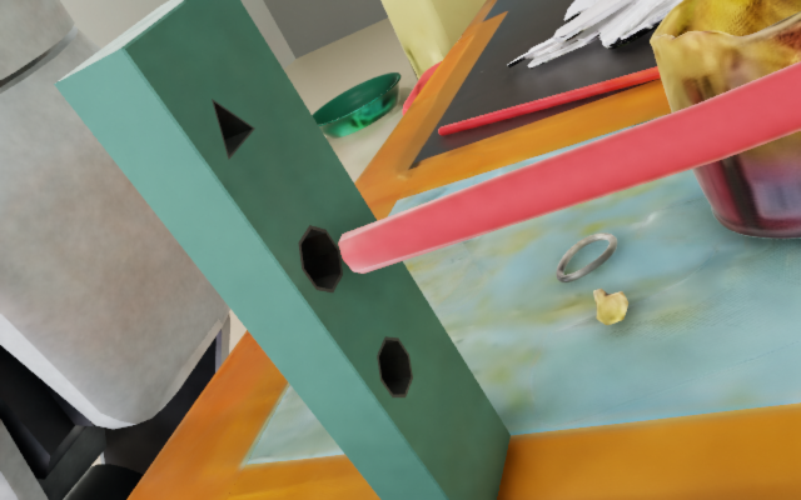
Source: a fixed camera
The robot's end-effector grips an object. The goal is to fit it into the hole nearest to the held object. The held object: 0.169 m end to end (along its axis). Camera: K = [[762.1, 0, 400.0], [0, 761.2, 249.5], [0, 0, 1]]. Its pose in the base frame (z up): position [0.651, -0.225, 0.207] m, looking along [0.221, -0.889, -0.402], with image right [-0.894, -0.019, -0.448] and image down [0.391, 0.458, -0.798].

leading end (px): (351, 254)
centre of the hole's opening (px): (321, 259)
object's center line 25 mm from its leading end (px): (445, 217)
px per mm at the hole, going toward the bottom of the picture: 4.5
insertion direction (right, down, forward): [-0.84, 0.22, 0.50]
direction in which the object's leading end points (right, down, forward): [-0.79, 0.30, 0.54]
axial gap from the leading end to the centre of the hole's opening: 9 mm
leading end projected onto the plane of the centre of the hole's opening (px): (318, 263)
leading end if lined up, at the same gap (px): (353, 250)
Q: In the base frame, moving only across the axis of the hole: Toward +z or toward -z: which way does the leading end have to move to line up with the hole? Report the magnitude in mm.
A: 0 mm
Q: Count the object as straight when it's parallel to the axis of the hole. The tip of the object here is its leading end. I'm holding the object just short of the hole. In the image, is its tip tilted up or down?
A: Down
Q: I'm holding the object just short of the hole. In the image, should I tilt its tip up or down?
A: Up
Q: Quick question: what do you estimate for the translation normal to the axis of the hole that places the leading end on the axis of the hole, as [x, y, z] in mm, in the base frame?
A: [-0.5, -1.5, 0.0]
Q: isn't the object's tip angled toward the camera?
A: no
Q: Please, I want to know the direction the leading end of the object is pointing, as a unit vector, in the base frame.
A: [0.94, -0.32, -0.10]
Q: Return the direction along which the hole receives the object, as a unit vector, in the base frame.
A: [0.95, -0.32, 0.00]
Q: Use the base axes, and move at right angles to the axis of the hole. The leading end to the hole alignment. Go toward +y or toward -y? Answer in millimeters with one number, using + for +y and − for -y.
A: -1
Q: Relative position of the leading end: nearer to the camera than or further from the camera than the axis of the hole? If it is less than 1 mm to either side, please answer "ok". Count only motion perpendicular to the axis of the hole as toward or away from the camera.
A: nearer
